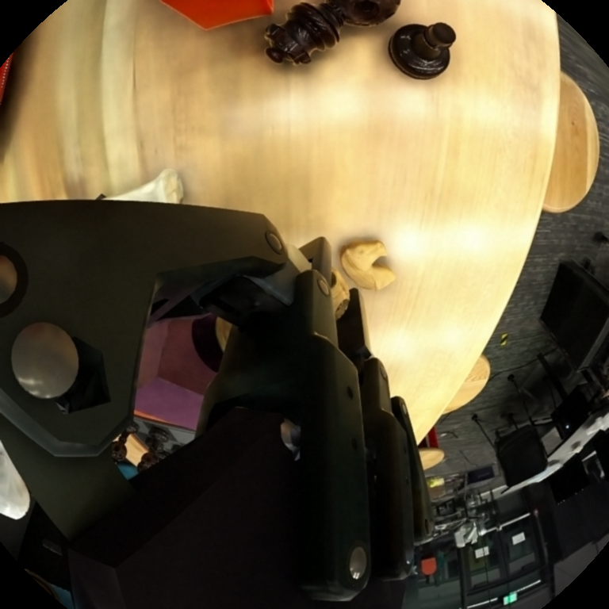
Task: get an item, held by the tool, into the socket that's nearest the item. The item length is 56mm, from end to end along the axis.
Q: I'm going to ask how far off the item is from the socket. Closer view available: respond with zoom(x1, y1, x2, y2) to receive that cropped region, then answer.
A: zoom(160, 220, 370, 430)
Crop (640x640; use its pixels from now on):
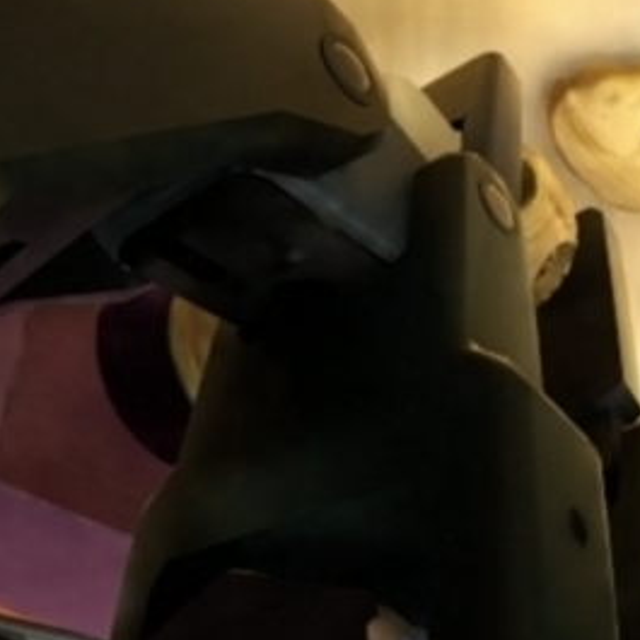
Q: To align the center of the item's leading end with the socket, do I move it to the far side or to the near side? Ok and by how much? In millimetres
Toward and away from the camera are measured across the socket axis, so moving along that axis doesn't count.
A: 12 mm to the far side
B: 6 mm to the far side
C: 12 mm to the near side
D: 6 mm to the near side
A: D
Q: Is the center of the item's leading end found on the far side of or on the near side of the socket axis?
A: far side
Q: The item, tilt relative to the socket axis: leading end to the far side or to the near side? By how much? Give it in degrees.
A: 4.3 degrees to the near side
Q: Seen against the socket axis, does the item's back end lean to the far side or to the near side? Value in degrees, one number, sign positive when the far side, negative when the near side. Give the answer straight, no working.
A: +4.3
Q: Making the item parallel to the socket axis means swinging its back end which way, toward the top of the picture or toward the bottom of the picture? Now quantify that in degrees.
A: 0.2 degrees down
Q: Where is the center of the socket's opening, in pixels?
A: (188, 370)
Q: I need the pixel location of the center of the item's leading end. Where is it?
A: (236, 368)
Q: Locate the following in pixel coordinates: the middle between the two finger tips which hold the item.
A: (494, 176)
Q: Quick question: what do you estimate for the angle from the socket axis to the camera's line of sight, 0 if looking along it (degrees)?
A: 48.5
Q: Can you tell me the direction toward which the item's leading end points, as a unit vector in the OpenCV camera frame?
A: [-0.83, 0.47, 0.31]
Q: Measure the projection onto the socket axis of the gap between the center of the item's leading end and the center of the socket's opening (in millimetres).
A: 4
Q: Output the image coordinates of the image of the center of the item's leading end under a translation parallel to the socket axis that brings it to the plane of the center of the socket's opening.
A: (219, 378)
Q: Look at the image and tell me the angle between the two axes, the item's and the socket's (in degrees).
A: 4.3
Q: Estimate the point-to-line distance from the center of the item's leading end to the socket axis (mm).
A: 6
